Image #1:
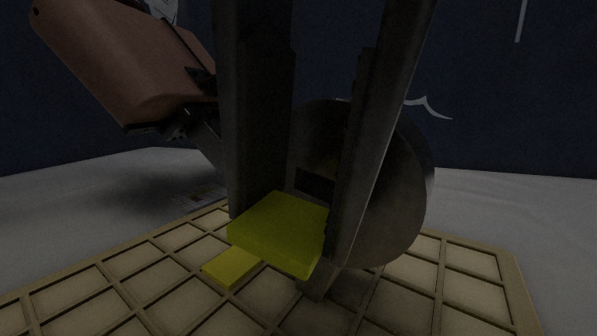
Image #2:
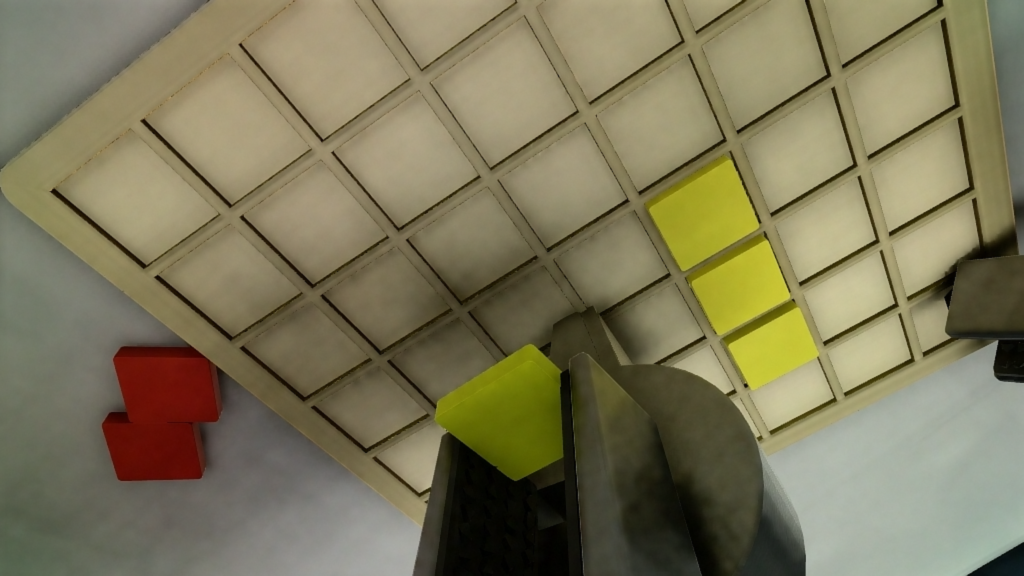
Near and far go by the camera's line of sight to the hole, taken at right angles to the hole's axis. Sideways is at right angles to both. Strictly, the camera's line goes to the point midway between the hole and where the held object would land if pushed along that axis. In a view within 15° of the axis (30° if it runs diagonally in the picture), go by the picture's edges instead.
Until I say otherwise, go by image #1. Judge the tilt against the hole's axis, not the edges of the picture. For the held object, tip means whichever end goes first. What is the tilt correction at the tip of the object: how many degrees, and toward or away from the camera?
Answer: 4° toward the camera

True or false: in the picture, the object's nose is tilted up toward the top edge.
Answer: True

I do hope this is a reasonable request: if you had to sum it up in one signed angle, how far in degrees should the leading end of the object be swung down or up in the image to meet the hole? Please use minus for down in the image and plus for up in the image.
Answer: -8°

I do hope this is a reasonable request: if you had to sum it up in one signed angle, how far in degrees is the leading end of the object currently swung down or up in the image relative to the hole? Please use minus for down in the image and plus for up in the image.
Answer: +8°
